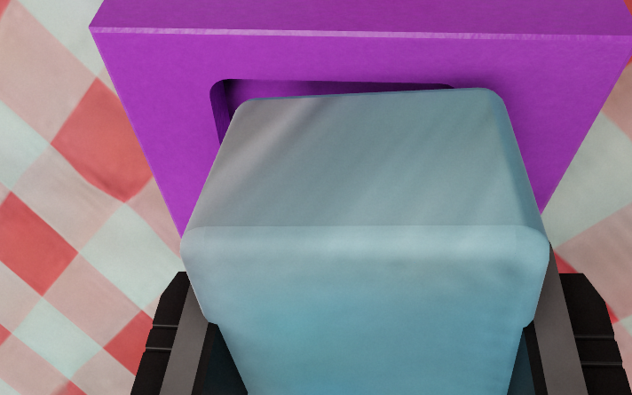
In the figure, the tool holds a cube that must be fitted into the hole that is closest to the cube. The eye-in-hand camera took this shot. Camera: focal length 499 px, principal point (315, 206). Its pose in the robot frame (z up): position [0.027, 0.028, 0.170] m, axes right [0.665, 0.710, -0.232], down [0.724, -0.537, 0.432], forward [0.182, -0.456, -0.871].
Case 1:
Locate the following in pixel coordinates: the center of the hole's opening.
(332, 171)

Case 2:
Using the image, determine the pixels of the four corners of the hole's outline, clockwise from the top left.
(199, 78), (470, 84), (428, 237), (239, 229)

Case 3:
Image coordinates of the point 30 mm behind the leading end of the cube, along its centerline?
(363, 305)

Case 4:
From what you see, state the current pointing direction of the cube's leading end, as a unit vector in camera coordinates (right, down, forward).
[0.11, -0.67, 0.73]

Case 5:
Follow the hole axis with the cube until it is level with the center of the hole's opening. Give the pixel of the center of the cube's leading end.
(368, 158)

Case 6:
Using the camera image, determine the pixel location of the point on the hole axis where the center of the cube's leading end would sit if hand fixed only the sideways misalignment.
(330, 206)

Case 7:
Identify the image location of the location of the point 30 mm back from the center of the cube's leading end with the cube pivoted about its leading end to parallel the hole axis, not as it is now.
(367, 320)

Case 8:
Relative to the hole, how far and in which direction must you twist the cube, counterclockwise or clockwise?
Twist it 6° clockwise.

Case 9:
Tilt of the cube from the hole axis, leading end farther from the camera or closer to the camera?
Farther

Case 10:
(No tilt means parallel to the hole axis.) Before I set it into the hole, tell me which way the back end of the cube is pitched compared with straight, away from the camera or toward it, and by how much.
Toward the camera by 10°

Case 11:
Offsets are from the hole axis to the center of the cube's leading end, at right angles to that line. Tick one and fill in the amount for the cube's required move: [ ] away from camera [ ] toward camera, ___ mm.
Away from camera, 5 mm

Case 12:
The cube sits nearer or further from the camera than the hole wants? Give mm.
Nearer, 5 mm.

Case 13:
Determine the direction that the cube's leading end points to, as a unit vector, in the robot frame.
[-0.28, 0.11, -0.95]

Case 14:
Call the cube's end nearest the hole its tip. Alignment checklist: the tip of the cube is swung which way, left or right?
right

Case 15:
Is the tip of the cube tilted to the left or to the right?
The tip is tilted to the right.

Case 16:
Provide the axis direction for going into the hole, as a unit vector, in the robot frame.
[-0.42, 0.20, -0.88]

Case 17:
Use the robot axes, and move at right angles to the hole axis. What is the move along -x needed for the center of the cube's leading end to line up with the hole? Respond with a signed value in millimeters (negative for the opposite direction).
3
